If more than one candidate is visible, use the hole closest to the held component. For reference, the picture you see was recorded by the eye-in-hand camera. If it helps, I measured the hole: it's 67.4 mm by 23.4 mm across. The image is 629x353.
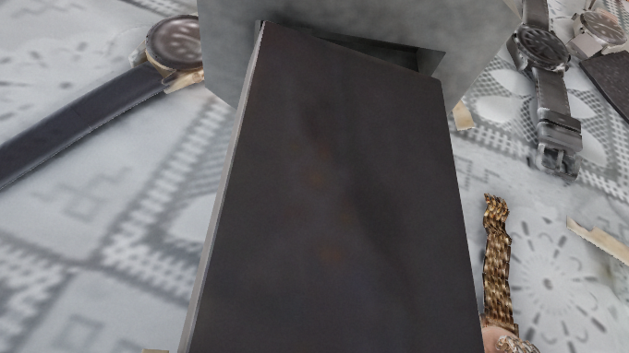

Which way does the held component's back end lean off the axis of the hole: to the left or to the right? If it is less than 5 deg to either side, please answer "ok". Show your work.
Leading end at (346, 70)
50 mm back along its center line: (338, 205)
If it were straight, that would be at (346, 205)
The difference has a component of 7.5 px to the left
At about 3.59 px/mm, that's 7.5 / 3.59 = 2.1 mm
Its back end leans asin(2.1 / 50) = 2° that way, so its leading end points to the right
=> ok

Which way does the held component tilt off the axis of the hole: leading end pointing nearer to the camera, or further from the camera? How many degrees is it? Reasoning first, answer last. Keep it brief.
If it were straight, the held component would be seen about 49° from end-on
It's seen about 49° from end-on
Its back end leans 49 - 49 = 0°
=> 0 deg

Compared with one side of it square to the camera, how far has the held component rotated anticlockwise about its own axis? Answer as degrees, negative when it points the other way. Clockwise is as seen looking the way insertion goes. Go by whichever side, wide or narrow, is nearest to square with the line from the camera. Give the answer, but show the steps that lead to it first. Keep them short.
Across its leading end, its midline runs from (256, 40) to (424, 95)
Square to the camera, that would run from (254, 65) to (438, 75)
So it's rolled about 22° clockwise
=> -22

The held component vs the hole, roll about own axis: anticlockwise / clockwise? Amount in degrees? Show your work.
Across its leading end, its midline runs from (256, 40) to (424, 95)
Matched to the hole, that would run from (253, 52) to (432, 85)
So it's rolled about 11° clockwise
=> 11 deg clockwise
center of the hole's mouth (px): (347, 59)
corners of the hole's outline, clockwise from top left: (255, 19), (446, 51), (421, 91), (252, 65)
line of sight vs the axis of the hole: 47 deg
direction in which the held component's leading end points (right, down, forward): [0.05, -0.80, 0.60]
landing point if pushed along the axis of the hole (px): (346, 59)
